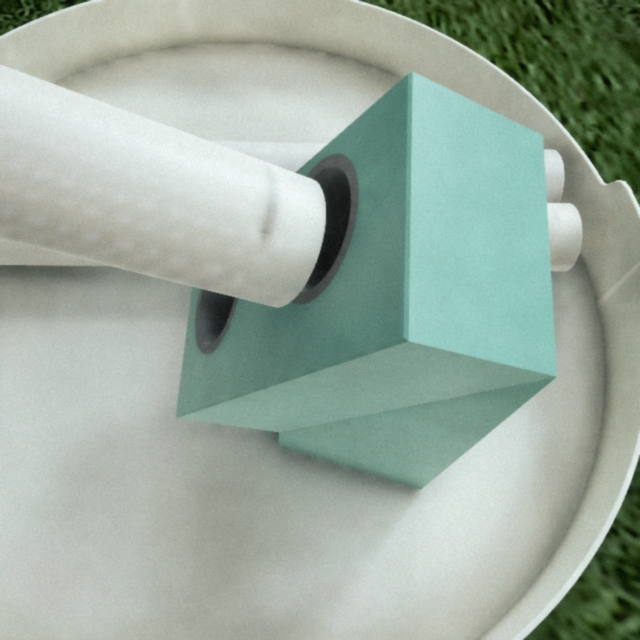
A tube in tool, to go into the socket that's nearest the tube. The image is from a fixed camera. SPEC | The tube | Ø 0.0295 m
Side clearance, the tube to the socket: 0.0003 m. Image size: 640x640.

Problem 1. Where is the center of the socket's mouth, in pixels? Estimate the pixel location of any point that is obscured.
(315, 229)
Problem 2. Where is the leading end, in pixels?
(292, 243)
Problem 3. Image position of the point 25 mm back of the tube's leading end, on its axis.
(185, 210)
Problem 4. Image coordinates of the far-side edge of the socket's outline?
(290, 222)
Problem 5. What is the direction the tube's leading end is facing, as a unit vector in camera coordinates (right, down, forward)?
[0.86, 0.21, 0.47]
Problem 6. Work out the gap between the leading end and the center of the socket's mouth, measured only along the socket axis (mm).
7
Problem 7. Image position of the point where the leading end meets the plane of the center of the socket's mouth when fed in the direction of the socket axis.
(319, 251)
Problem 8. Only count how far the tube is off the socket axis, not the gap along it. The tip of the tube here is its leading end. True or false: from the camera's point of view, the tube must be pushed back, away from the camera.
True
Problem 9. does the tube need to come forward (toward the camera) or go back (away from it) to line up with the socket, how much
back, 5 mm
